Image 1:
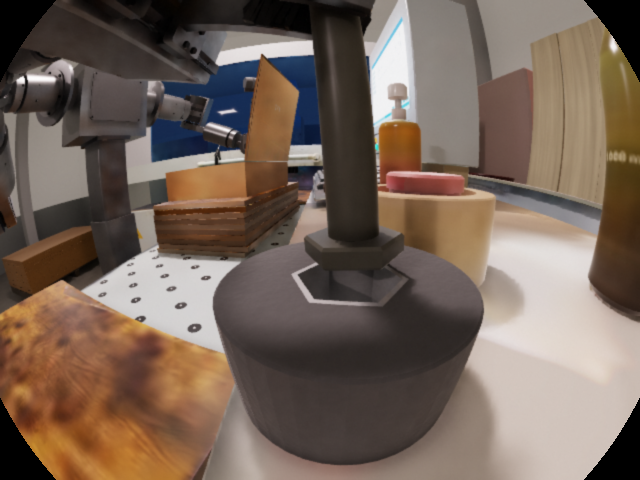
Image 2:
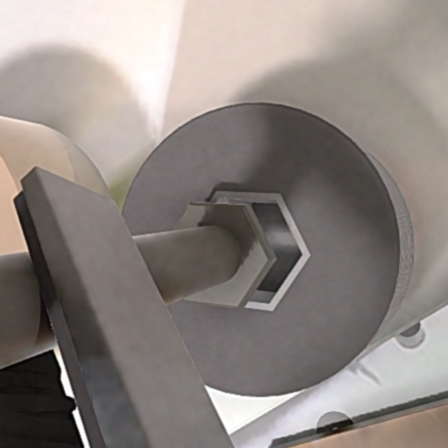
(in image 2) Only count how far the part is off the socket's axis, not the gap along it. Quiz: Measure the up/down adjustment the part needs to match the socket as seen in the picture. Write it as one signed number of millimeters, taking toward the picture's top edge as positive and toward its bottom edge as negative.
+1 mm

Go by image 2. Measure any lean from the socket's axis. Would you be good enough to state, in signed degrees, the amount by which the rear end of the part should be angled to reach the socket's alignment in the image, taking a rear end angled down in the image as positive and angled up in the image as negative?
-3°

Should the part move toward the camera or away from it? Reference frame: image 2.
toward
